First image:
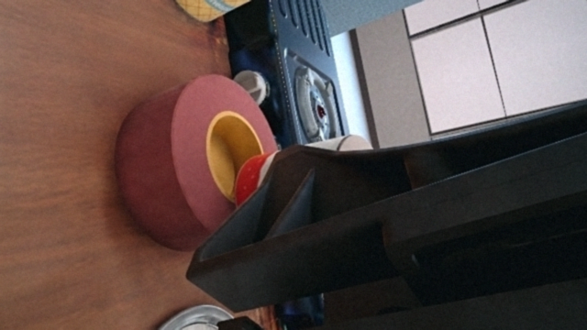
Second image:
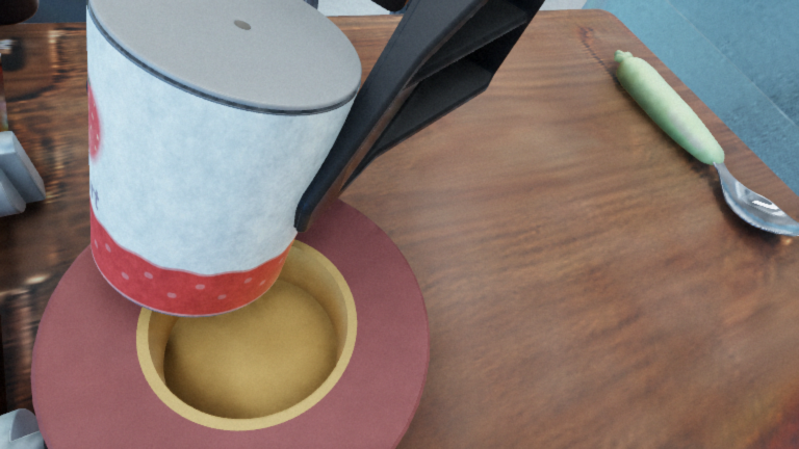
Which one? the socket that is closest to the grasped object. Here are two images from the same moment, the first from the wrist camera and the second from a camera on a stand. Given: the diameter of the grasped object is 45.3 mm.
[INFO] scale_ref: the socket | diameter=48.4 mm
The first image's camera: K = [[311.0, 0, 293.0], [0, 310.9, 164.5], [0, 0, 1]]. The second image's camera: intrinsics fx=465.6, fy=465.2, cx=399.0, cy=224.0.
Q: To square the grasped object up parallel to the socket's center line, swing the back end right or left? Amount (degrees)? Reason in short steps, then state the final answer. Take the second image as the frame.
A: Leading end at (196, 242)
50 mm back along its center line: (231, 79)
If it were straight, that would be at (164, 88)
The difference has a component of 67.2 px right
At about 5.95 px/mm, that's 67.2 / 5.95 = 11.3 mm
Its back end leans asin(11.3 / 50) = 13° that way, so its leading end points left
Answer: 13° left
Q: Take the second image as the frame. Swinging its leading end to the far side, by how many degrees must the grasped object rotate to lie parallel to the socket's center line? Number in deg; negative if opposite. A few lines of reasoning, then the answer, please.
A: If it were straight, the grasped object would be seen about 33° from end-on
It's seen about 39° from end-on
Its back end leans 39 - 33 = 6° to the far side, so its leading end points to the near side
Answer: 6
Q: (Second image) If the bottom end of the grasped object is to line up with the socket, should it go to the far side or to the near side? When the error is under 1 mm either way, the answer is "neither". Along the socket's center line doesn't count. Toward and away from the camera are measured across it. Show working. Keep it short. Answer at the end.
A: The second image: leading end at (196, 242), socket at (253, 319)
The first image: leading end at (264, 195), socket at (240, 158)
Let g be the gap along the axis, d the offset away from the second image's camera, and s the offset to the right in the second image
s ≈ -11.5 mm
In the second image it looks 20.7 mm out along the axis: 0.4 g + 0.91 d + 0.1 s = 20.7
In the first image it looks 8.0 mm out along the axis: 0.83 g - 0.16 d - 0.54 s = 8.0
Solving: g = 6.3 mm, d = 21.3 mm
Answer: near side
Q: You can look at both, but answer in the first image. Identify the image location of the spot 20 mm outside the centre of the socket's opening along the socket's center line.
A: (270, 150)
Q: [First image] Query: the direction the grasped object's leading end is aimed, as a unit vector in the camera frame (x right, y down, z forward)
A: [-0.77, 0.14, 0.63]
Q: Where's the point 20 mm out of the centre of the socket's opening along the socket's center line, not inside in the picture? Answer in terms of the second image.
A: (252, 282)
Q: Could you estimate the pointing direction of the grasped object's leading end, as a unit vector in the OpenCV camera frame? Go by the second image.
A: [-0.41, 0.64, 0.64]
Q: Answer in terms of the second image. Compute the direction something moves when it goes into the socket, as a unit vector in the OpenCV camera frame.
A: [-0.24, 0.56, 0.79]
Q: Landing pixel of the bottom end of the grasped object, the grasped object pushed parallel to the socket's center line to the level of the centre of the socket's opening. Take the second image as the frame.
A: (198, 255)
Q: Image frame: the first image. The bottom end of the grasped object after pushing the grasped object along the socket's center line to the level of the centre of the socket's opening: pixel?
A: (255, 196)
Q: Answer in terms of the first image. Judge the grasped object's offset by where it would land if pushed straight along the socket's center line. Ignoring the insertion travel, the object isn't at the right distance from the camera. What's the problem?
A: It's too far from the camera.
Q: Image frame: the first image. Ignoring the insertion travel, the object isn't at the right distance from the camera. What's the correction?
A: Bring it closer to the camera.
